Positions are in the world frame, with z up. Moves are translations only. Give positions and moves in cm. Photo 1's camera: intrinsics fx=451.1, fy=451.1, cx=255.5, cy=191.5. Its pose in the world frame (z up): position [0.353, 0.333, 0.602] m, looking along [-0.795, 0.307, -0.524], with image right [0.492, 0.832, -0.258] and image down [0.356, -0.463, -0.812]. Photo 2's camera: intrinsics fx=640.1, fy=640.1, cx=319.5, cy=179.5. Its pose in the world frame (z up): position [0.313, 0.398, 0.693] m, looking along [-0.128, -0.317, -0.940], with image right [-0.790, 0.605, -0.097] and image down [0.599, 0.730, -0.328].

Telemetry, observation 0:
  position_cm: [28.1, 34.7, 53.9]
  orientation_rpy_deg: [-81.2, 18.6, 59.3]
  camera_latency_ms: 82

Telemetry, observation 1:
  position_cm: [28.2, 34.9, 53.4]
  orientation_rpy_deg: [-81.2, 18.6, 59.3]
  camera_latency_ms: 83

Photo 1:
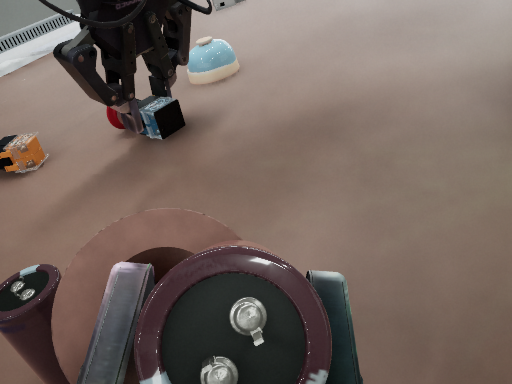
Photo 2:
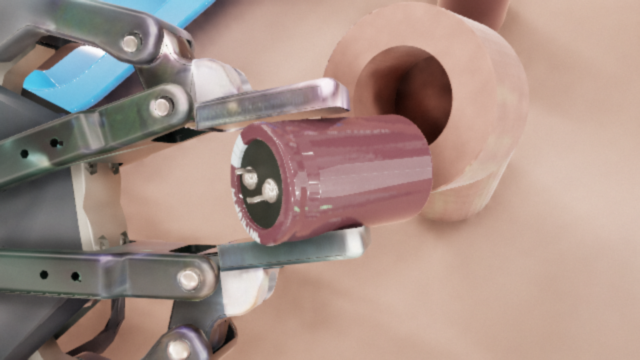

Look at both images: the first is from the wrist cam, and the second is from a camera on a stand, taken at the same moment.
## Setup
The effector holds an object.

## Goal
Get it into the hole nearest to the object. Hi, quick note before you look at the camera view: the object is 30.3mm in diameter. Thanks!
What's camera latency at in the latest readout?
83 ms
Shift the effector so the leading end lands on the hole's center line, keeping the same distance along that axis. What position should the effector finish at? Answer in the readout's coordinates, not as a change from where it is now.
[27.2, 33.3, 54.1]
